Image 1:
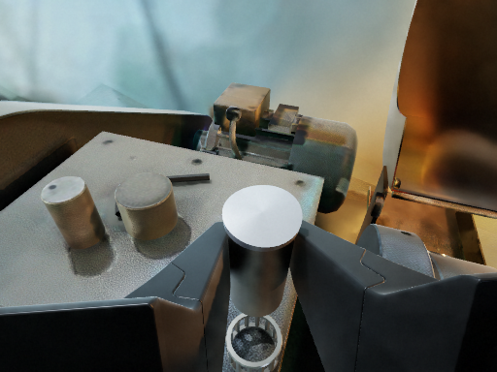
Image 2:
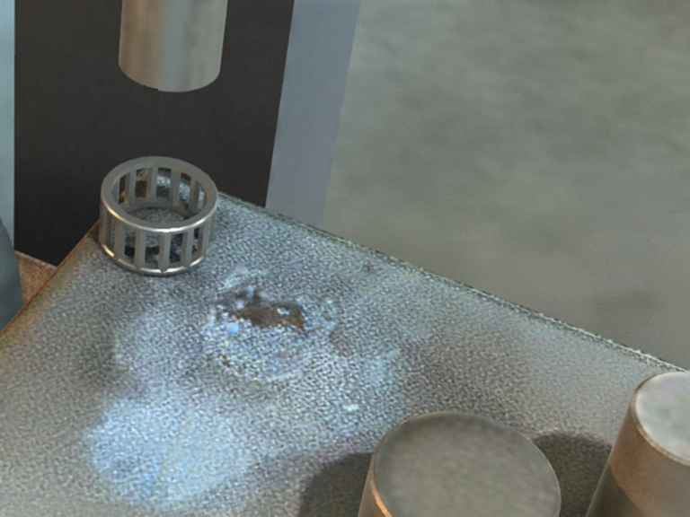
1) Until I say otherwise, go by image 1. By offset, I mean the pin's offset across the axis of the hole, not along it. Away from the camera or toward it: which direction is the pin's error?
Away from the camera.

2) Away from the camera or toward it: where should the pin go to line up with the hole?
Toward it

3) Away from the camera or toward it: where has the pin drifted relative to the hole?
Away from it

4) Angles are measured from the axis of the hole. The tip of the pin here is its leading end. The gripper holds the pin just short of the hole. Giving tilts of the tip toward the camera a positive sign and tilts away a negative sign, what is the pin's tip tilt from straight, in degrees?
-4.3°

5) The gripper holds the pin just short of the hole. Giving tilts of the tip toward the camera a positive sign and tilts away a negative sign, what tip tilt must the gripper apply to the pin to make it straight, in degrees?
+4.3°
